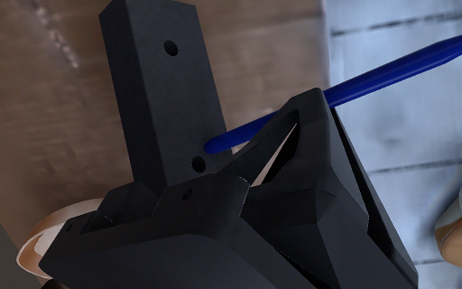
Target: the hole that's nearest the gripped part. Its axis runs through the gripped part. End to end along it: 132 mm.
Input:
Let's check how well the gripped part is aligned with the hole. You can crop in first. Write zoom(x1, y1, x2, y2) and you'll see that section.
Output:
zoom(150, 100, 250, 200)
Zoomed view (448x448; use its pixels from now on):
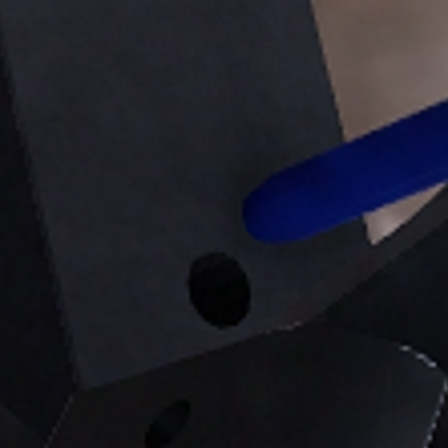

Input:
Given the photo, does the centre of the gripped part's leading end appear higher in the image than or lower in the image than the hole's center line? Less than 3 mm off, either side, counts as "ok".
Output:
Higher

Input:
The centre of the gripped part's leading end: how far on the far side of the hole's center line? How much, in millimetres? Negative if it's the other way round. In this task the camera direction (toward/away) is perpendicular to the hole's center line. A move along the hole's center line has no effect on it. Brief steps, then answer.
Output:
Leading end at (260, 218), hole at (219, 289)
Gap along the axis ≈ 0.8 mm
Pushed straight in, it lands at (256, 219)
Its miss has a component of 59.3 px further from the camera
Scale that way ≈ 6.71 px/mm
Offset = 59.3 / 6.71 = 8.8 mm
So: +8.8

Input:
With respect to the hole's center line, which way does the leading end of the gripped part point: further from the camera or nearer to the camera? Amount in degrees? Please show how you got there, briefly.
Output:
Leading end at (260, 218)
20 mm back along its center line: (393, 163)
If it were straight, that would be at (379, 168)
The difference has a component of 15.8 px further from the camera
At about 6.43 px/mm, that's 15.8 / 6.43 = 2.5 mm
Its back end leans asin(2.5 / 20) = 7° that way, so its leading end points nearer to the camera
So: 7 degrees nearer

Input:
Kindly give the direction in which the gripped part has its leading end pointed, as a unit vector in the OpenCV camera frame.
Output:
[-0.74, 0.30, 0.60]
